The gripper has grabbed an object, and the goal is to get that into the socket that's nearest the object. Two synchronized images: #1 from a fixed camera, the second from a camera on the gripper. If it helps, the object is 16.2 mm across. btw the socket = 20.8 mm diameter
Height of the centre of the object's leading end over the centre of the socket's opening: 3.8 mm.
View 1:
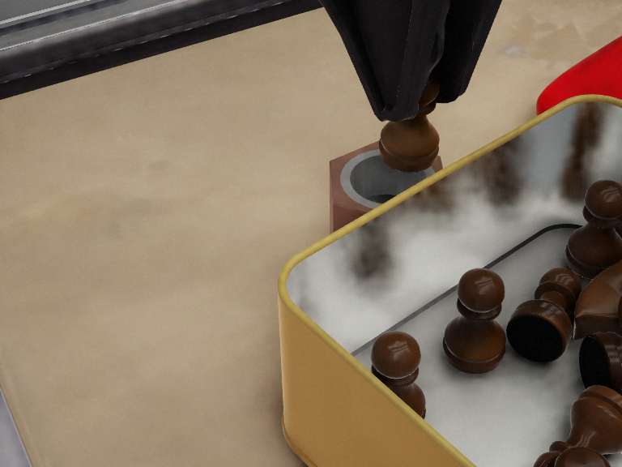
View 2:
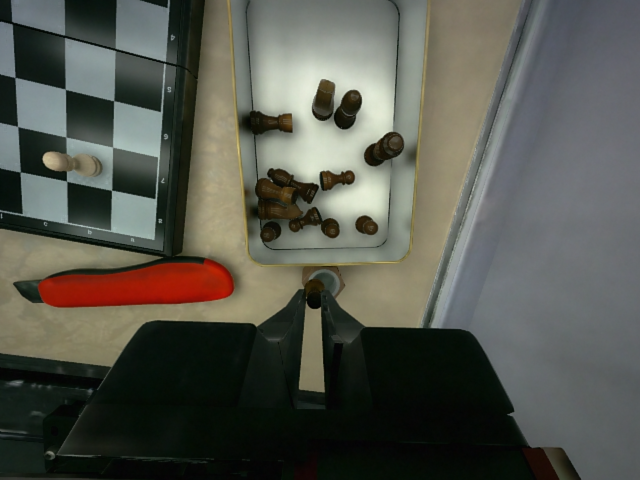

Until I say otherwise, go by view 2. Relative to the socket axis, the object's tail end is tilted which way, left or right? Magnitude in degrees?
0°

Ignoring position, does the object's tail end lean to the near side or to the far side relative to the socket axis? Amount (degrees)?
4° to the near side

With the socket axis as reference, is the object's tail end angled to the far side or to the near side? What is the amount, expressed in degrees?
4° to the near side

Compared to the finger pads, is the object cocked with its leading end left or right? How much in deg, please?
2° left

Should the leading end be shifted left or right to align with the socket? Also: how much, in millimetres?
7 mm right

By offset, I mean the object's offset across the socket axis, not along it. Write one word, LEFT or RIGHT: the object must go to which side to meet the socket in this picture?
RIGHT

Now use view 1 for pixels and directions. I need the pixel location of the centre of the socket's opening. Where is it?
[388, 178]

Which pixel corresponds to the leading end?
[407, 155]

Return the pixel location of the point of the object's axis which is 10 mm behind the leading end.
[411, 126]

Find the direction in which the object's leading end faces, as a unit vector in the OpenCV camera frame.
[-0.03, 0.71, 0.71]

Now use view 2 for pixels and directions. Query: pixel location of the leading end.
[314, 287]

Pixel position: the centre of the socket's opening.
[323, 284]

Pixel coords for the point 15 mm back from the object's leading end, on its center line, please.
[314, 295]

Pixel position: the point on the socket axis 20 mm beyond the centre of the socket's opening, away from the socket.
[325, 296]

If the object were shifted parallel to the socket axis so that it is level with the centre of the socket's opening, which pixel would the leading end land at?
[314, 285]

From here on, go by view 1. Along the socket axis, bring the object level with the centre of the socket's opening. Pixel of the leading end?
[407, 166]
